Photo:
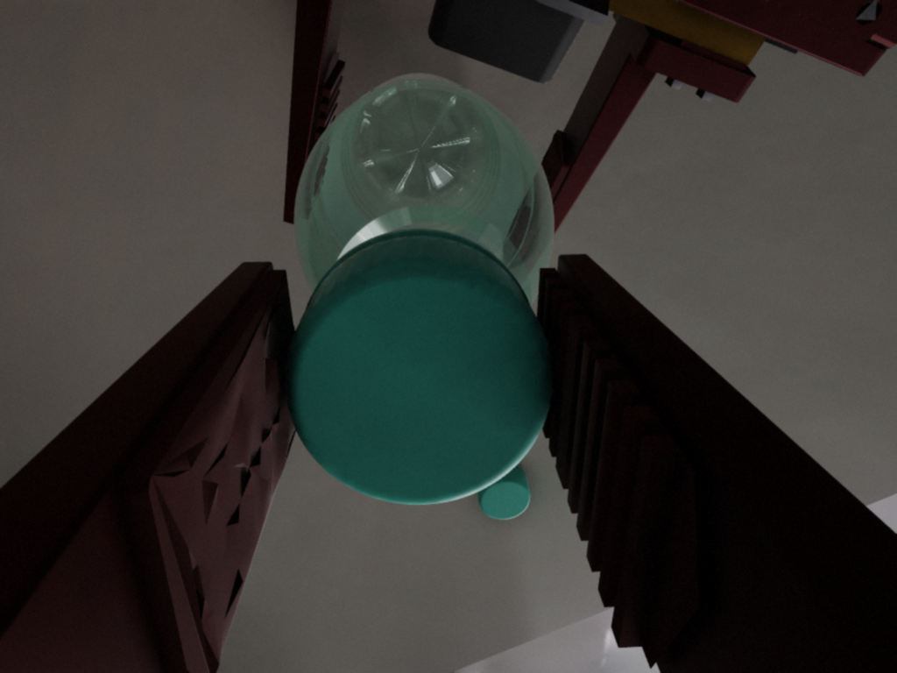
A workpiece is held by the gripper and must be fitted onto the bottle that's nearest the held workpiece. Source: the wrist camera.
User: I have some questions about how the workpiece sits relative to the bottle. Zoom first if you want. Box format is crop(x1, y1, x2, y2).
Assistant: crop(240, 110, 630, 500)
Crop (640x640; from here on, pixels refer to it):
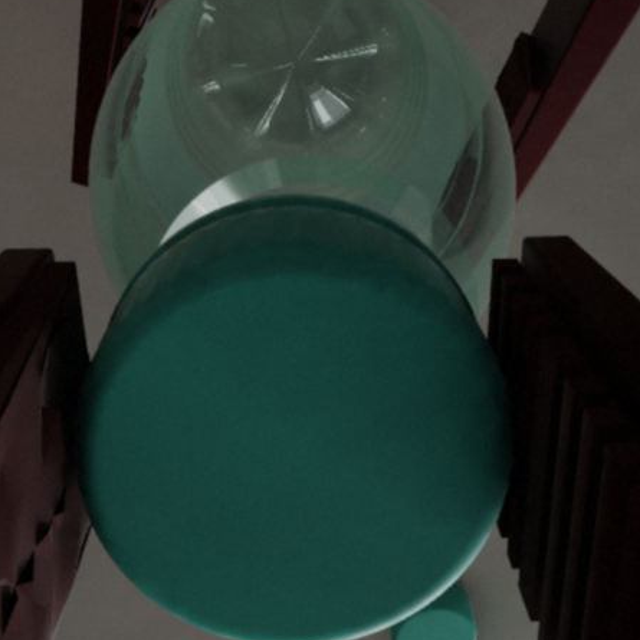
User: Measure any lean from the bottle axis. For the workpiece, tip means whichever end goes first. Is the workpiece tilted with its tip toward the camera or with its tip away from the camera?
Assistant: It's tilted 5° with its tip away from the camera.
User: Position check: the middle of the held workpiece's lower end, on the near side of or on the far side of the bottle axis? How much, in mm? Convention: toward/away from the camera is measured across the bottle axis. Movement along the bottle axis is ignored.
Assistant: 0 mm
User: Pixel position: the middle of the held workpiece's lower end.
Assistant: (295,382)
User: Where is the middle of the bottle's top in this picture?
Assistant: (312,324)
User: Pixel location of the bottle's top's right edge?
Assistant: (480,318)
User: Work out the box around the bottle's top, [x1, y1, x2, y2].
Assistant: [142, 156, 478, 468]
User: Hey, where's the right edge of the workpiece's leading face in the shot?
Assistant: (481,375)
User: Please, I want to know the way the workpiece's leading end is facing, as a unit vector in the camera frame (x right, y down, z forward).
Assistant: [-0.06, -0.34, 0.94]
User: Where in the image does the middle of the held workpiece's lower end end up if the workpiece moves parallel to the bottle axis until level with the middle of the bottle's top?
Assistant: (294,327)
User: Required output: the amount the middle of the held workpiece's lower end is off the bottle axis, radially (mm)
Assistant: 2 mm
